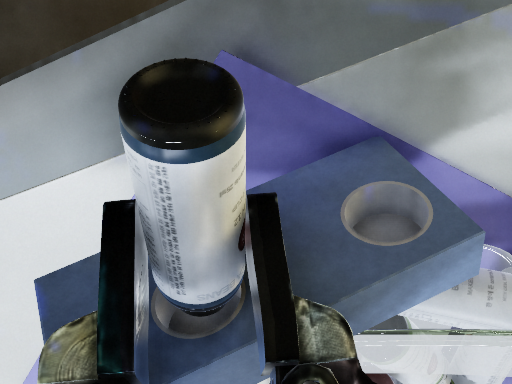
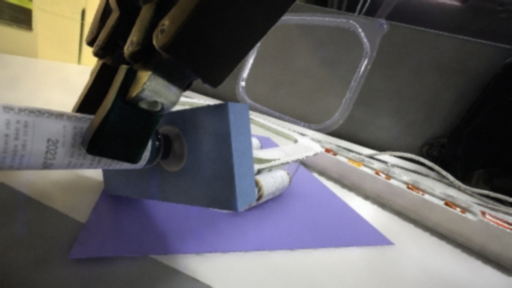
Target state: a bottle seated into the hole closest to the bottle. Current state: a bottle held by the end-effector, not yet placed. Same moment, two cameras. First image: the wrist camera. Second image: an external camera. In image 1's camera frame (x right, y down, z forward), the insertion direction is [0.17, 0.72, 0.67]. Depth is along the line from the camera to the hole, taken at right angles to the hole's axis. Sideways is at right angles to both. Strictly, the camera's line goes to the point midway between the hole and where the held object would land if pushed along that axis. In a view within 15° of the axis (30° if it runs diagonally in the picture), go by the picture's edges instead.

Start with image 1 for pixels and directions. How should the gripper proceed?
Tilt the bottle's back end 7.5° left and 9.8° farther from the camera, pivoting on its leading end. Shift the bottle 1.5 mm left and 1.2 mm farther from the camera. Then guide it straight in.
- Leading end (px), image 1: (201,290)
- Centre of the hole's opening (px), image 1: (198,296)
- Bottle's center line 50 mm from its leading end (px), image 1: (188,167)
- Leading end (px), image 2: (163,146)
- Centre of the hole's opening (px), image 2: (170,148)
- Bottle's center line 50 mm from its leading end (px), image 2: (46,139)
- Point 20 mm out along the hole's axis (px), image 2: (137,153)
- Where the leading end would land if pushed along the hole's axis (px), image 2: (168,146)
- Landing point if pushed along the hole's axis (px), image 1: (204,297)
